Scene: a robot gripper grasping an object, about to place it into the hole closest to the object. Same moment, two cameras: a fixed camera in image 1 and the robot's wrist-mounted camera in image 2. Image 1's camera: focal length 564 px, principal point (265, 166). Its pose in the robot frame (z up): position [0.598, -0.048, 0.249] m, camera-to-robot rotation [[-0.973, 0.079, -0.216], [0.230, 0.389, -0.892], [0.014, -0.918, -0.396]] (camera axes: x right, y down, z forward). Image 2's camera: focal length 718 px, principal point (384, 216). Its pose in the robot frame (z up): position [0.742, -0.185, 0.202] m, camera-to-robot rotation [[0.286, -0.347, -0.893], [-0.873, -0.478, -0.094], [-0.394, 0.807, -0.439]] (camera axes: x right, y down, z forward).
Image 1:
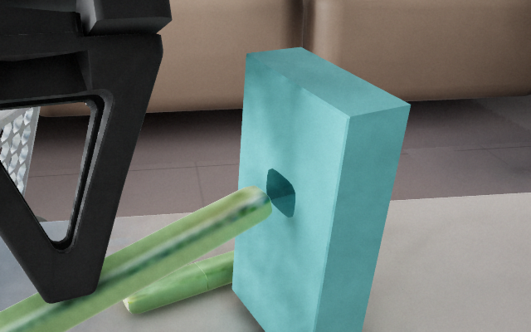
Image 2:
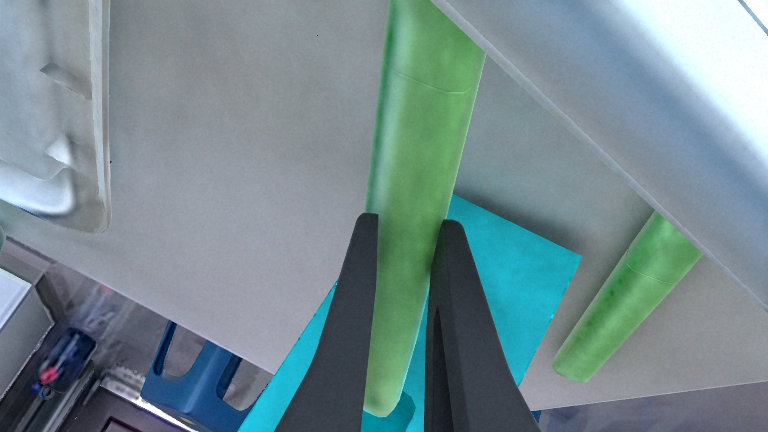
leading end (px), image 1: (264, 198)
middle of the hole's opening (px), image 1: (280, 192)
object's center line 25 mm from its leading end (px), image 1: (203, 230)
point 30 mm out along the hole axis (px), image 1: (206, 212)
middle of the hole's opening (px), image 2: (377, 407)
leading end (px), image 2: (371, 399)
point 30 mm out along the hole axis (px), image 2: (376, 376)
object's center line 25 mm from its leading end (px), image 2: (380, 349)
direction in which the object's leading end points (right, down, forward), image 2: [-0.10, 0.67, 0.74]
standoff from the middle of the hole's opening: 8 mm
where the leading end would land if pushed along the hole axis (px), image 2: (372, 406)
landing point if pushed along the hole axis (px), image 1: (282, 193)
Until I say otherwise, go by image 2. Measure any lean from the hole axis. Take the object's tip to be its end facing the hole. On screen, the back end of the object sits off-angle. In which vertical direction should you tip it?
Down
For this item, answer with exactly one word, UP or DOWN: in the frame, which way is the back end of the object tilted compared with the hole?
UP
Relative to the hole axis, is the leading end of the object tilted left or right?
left
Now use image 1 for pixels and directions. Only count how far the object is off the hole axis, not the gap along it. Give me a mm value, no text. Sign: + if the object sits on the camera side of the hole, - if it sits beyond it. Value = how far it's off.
1
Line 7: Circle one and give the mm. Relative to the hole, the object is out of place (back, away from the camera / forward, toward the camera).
Forward, toward the camera, 1 mm
